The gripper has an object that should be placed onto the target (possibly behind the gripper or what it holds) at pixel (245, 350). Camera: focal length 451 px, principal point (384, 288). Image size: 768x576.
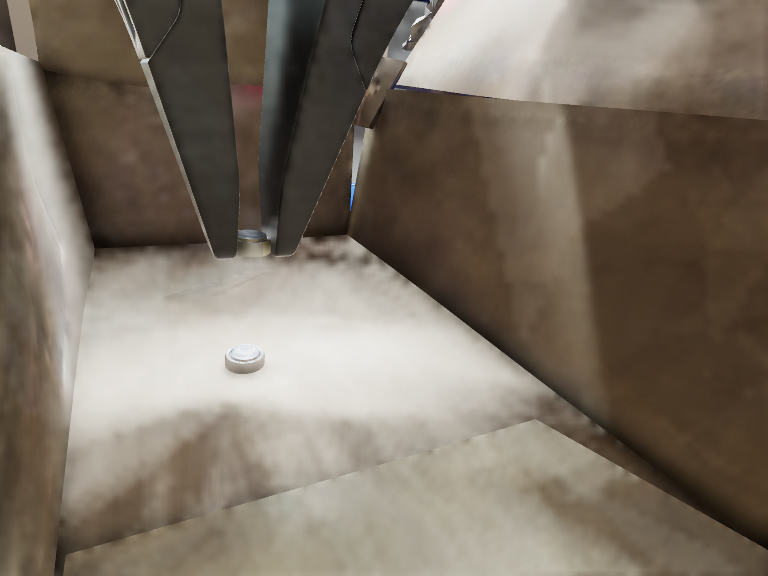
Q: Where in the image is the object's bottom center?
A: (249, 250)
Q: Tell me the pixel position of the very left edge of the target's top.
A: (224, 351)
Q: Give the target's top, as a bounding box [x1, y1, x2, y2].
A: [225, 341, 264, 361]
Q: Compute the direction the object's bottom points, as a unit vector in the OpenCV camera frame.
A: [-0.13, 0.92, 0.38]
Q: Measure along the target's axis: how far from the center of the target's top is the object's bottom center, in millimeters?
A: 25 mm
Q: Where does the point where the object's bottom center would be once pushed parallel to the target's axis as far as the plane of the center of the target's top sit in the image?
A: (249, 354)
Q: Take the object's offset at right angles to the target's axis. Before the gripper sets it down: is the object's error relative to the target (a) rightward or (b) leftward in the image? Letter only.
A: a
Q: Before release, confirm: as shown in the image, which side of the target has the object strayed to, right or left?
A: Right
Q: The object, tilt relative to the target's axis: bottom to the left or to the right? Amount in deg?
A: 1° left
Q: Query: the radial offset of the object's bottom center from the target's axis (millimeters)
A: 2
